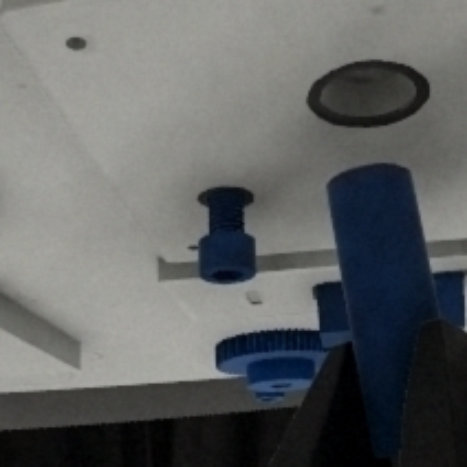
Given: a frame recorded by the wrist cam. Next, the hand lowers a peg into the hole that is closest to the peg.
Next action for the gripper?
Tilt the peg's tail end 4.0° left and 6.4° to the near side, pivoting on its leading end. Move the peg 0.0014 m right and 0.0104 m to the near side. Then slide it straight in.
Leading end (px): (368, 178)
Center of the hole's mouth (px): (368, 96)
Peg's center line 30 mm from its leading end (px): (396, 338)
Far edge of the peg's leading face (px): (369, 192)
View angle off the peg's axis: 70.6°
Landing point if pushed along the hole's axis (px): (363, 126)
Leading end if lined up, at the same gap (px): (373, 151)
